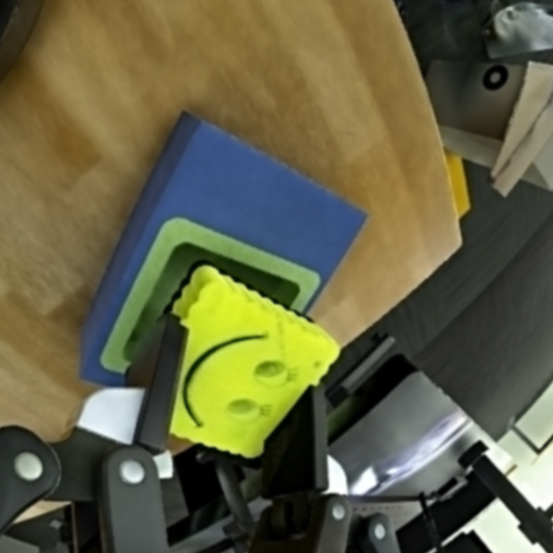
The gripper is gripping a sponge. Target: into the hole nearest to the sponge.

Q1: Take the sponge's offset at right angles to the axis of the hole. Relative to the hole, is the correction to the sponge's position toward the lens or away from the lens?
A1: Toward the lens
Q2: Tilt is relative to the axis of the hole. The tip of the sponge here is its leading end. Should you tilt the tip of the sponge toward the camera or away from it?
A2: toward
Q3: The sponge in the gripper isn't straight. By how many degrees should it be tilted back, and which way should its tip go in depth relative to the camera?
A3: 13.0°, tip toward the camera
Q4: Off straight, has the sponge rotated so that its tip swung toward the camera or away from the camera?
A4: Away from the camera
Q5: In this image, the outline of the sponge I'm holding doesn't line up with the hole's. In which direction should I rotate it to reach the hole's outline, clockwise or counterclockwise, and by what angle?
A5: Counterclockwise, 7.2°.
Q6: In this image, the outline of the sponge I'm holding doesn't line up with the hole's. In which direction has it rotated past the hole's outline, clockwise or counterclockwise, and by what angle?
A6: Clockwise, 7.2°.
